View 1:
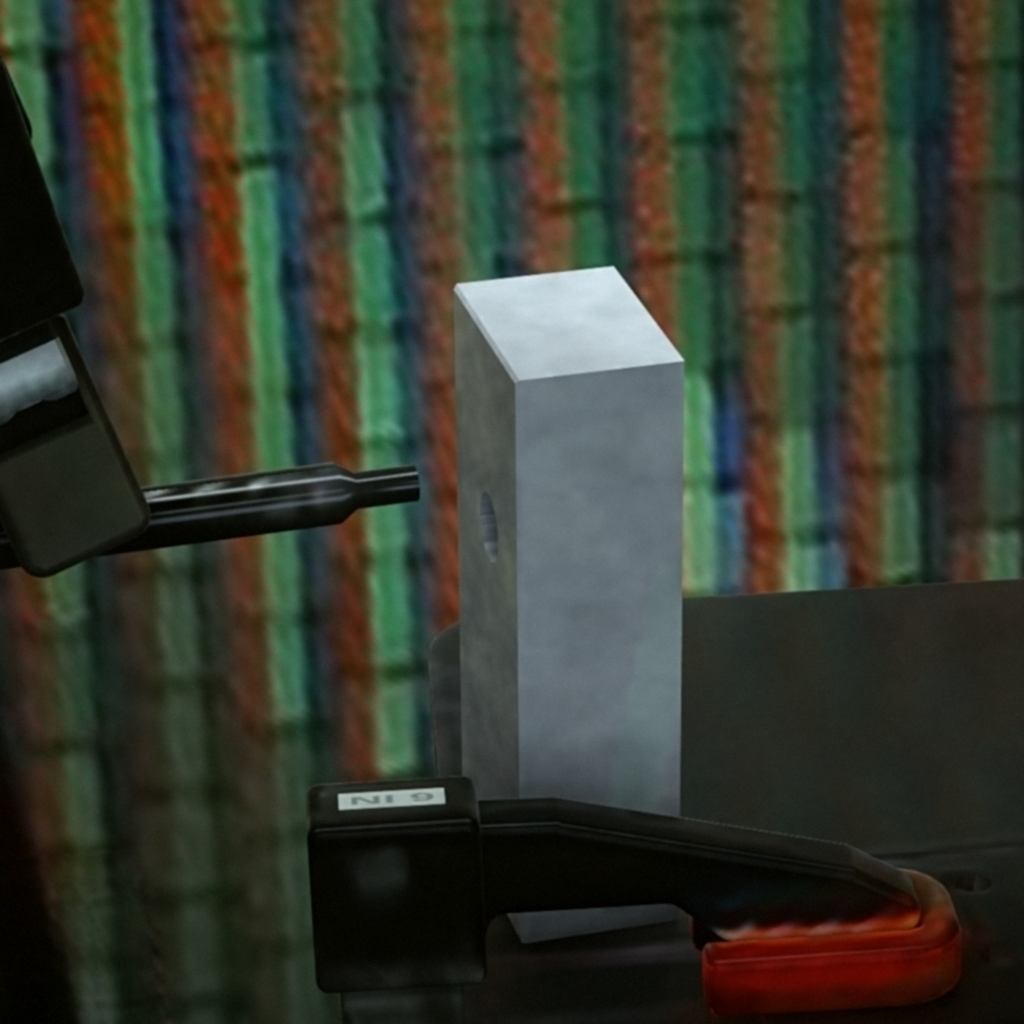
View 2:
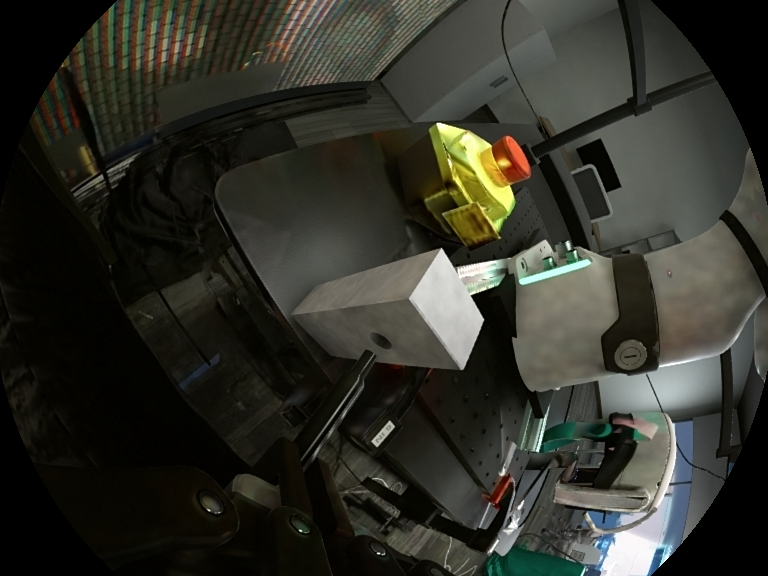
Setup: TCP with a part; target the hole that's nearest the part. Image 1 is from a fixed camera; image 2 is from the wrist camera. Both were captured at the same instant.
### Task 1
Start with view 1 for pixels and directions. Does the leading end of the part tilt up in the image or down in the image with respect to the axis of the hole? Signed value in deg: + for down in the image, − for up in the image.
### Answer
0
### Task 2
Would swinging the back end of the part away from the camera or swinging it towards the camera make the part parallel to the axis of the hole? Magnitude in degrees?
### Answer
0°
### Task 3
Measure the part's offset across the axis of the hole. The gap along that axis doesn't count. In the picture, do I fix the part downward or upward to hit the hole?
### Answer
Fix it downward in the picture.
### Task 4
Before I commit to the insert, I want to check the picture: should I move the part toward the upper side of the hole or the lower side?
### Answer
Move it toward the lower side in the picture.
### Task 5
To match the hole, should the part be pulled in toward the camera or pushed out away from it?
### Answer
Pulled in
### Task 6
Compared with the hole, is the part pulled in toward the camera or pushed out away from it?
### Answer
Pushed out
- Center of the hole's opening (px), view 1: [489, 526]
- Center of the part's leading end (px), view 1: [415, 482]
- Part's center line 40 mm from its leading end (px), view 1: [170, 515]
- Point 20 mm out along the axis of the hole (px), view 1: [367, 542]
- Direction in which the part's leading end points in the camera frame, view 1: [0.96, -0.13, 0.23]
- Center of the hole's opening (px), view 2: [380, 341]
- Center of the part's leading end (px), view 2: [371, 354]
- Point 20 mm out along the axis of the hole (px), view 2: [355, 377]
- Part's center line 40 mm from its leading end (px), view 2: [312, 439]
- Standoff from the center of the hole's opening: 10.9 mm
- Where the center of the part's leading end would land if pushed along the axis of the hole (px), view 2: [384, 333]
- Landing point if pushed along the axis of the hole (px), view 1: [481, 474]
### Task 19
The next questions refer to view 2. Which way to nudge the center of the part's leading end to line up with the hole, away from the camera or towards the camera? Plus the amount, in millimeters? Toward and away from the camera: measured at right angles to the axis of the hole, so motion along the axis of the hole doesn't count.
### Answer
Away, 8.6 mm
